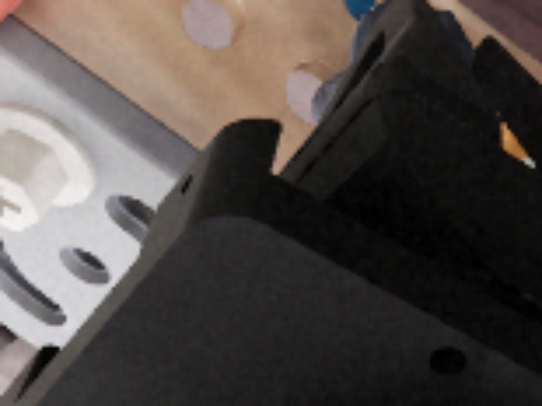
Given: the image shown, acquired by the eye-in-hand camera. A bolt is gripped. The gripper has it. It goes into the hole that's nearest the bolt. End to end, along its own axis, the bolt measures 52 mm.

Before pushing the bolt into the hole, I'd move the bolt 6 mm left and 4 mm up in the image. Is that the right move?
Yes. It's already straight, so go ahead.
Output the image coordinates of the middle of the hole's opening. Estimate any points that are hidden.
(315, 91)
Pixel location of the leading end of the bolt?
(333, 110)
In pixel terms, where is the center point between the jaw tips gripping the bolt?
(436, 31)
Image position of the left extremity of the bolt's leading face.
(309, 105)
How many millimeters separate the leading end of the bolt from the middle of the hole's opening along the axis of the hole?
1 mm
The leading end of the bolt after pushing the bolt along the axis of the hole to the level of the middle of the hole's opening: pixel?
(332, 110)
